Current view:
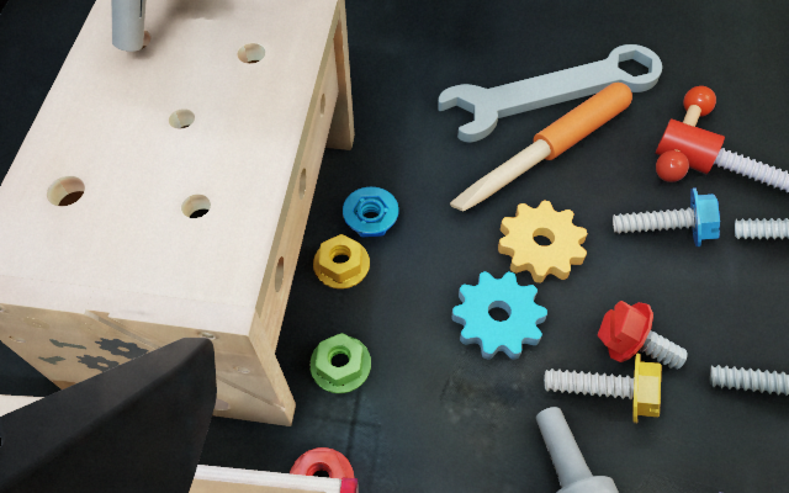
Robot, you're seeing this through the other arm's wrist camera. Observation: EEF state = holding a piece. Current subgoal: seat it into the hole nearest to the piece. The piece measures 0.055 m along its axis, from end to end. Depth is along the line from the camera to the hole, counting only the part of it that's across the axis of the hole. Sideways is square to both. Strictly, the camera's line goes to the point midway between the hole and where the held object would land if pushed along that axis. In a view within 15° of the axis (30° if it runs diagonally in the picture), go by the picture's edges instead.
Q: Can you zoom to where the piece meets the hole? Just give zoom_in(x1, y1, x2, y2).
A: zoom_in(60, 0, 190, 130)
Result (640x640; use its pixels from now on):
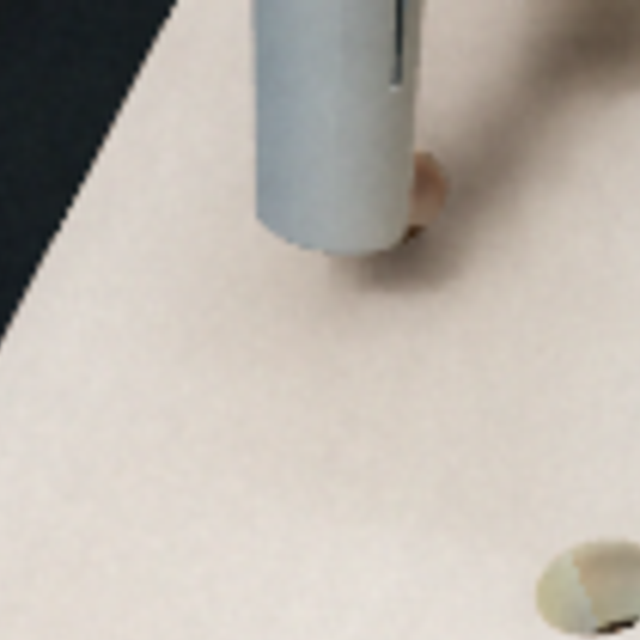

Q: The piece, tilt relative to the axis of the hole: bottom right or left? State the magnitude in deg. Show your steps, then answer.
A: Bottom at [331, 219]
20 mm back along its center line: [337, 27]
If it were straight, that would be at [263, 57]
The difference has a component of 80.4 px right
At about 11.01 px/mm, that's 80.4 / 11.01 = 7.3 mm
Its upper end leans asin(7.3 / 20) = 21° that way, so its bottom points left
So: 21 degrees left

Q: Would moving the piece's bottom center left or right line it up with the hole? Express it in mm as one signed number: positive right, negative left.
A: 4.2

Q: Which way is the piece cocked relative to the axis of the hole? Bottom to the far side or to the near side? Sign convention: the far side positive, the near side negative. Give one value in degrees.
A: -9

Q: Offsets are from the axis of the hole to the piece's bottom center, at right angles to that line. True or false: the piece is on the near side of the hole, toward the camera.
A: True

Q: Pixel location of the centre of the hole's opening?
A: [369, 197]

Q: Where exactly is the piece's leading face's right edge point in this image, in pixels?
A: [406, 221]

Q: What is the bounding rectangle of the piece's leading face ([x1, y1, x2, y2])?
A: [254, 183, 408, 257]

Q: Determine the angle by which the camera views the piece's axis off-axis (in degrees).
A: 61

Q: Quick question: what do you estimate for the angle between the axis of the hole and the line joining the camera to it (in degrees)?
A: 50

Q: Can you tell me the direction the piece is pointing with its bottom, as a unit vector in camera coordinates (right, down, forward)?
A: [-0.26, 0.73, 0.64]

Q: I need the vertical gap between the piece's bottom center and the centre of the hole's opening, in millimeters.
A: 11.1

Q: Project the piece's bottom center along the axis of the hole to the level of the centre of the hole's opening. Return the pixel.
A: [366, 303]
